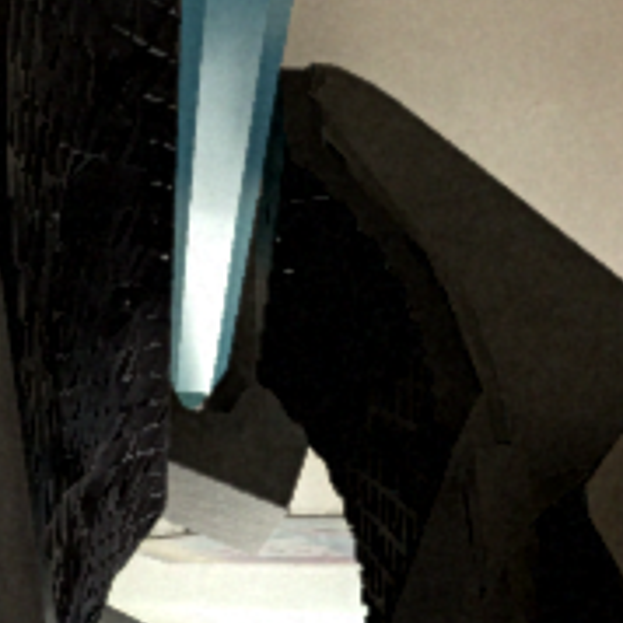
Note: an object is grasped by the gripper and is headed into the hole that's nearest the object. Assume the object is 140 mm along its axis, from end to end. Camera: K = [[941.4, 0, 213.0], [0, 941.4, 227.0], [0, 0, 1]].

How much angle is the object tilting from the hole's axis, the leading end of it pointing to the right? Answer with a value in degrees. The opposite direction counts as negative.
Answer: 0
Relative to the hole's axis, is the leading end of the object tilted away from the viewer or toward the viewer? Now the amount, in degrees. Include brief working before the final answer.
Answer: Leading end at [189, 407]
50 mm back along its center line: [212, 204]
If it were straight, that would be at [203, 258]
The difference has a component of 56.4 px away from the viewer
At about 10.03 px/mm, that's 56.4 / 10.03 = 5.6 mm
Its back end leans asin(5.6 / 50) = 6° that way, so its leading end points toward the viewer
So: toward, 6°
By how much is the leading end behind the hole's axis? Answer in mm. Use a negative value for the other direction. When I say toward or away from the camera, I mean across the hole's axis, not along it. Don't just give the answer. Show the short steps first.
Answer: Leading end at [189, 407], hole at [214, 383]
Gap along the axis ≈ 2.6 mm
Pushed straight in, it lands at [189, 412]
Its miss has a component of 31.7 px toward the viewer
Scale that way ≈ 7.01 px/mm
Offset = 31.7 / 7.01 = 4.5 mm
So: -4.5
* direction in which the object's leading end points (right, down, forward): [-0.06, 0.53, 0.84]
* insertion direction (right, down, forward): [-0.05, 0.44, 0.90]
